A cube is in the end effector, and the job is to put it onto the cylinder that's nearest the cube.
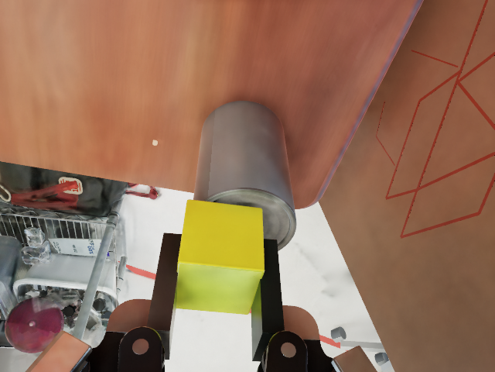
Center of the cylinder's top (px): (243, 226)
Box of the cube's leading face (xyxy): [181, 197, 262, 253]
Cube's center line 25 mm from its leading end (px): (216, 282)
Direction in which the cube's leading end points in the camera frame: [0.00, -0.70, 0.71]
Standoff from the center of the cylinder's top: 1 mm
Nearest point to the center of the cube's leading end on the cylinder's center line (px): (243, 229)
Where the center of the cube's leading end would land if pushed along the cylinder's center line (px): (220, 225)
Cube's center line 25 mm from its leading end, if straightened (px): (217, 280)
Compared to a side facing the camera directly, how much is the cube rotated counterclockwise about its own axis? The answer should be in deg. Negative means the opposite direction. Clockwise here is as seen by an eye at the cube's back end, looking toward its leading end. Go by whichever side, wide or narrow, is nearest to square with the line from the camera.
-5
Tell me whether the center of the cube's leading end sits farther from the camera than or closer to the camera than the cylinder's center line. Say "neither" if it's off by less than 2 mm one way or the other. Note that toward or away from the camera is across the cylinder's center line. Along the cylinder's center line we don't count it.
neither
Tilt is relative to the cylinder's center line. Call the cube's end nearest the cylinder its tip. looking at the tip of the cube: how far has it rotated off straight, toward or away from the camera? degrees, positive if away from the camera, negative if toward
-2°
